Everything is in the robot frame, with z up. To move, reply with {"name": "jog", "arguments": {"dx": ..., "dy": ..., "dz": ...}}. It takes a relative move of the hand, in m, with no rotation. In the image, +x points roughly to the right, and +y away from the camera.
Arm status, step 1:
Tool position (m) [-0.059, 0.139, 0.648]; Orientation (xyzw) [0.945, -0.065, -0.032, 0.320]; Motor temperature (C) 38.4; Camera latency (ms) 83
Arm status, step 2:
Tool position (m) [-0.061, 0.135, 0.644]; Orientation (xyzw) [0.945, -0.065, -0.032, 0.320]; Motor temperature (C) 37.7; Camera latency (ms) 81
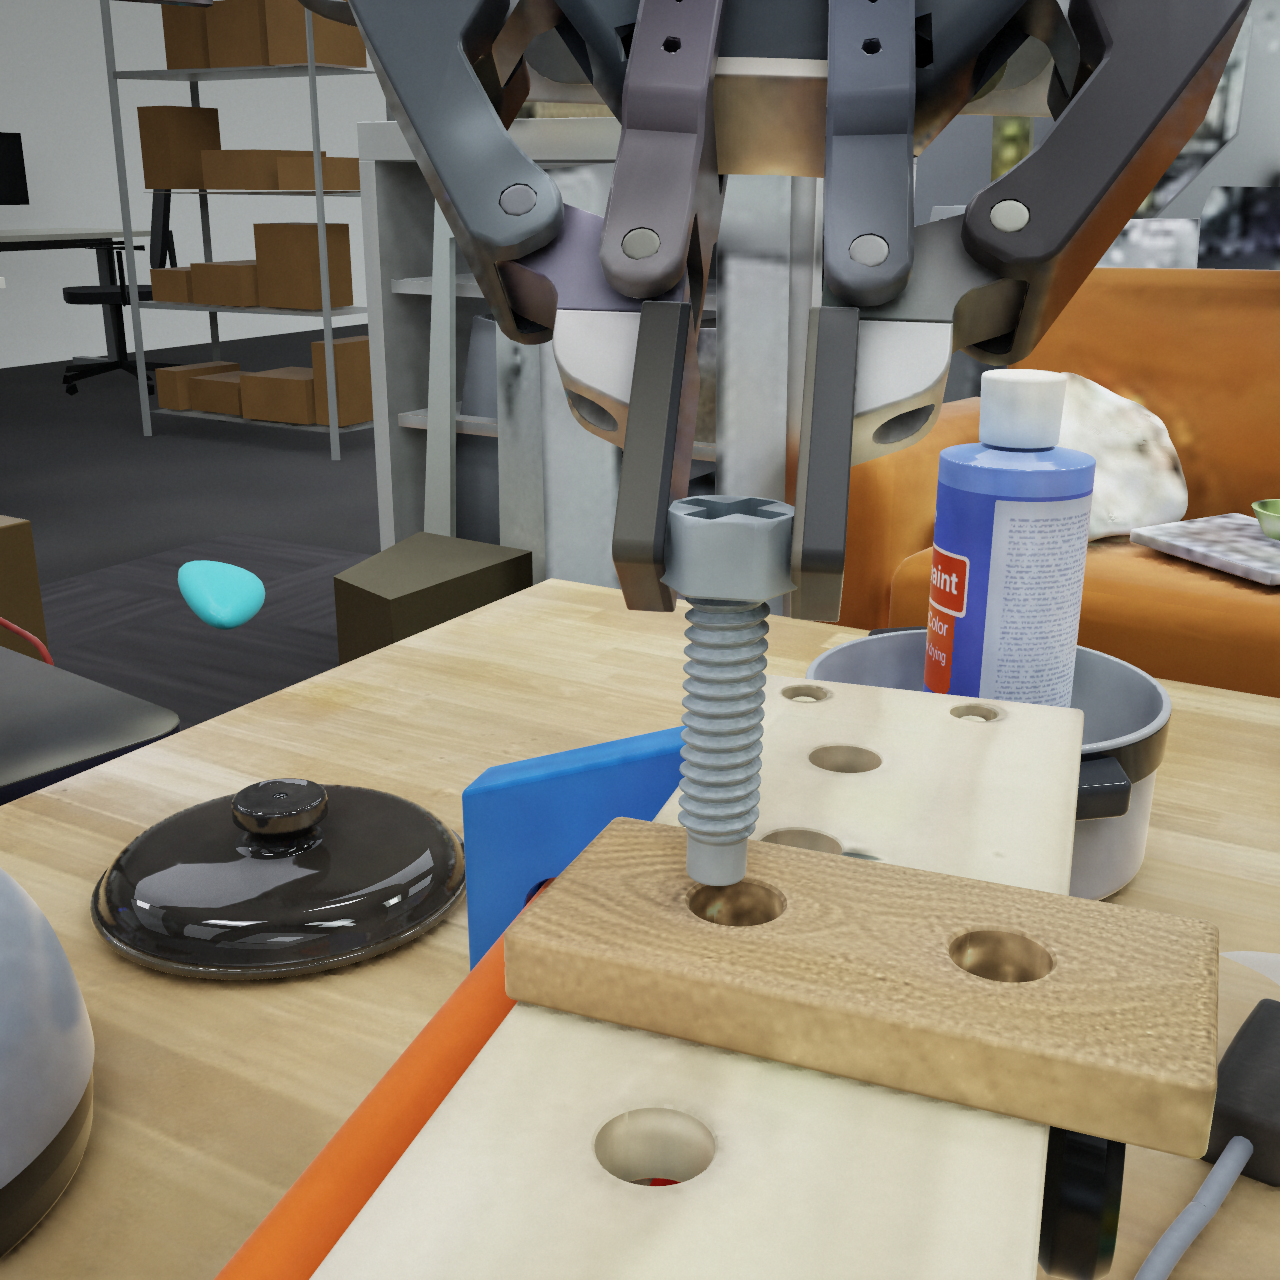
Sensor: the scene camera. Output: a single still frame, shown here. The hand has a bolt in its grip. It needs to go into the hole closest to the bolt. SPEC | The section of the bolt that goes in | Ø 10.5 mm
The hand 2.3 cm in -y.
{"name": "jog", "arguments": {"dx": 0.000, "dy": -0.023, "dz": 0.000}}
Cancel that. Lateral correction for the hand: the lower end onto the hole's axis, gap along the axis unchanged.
{"name": "jog", "arguments": {"dx": 0.003, "dy": -0.002, "dz": 0.000}}
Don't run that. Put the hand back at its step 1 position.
{"name": "jog", "arguments": {"dx": 0.002, "dy": 0.004, "dz": 0.004}}
